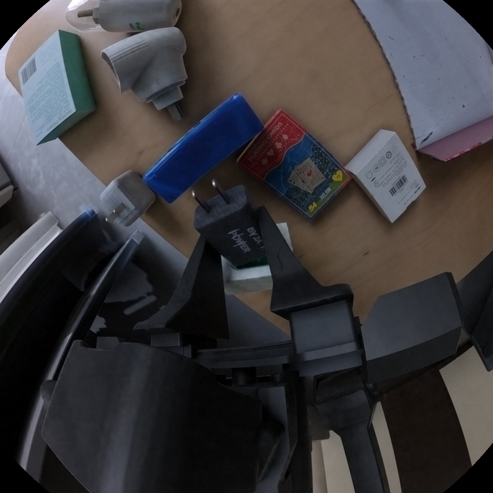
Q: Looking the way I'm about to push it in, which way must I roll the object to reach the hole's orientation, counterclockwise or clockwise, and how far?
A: Clockwise, 4°.

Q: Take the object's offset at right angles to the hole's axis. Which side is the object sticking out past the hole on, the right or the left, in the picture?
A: left

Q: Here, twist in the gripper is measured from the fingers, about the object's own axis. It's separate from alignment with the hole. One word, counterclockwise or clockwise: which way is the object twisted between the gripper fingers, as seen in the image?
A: counterclockwise

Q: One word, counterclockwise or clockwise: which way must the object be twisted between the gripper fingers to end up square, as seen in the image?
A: clockwise

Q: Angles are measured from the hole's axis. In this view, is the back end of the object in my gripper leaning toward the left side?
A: Yes

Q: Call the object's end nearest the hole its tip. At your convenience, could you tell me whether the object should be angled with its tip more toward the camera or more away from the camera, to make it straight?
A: Away
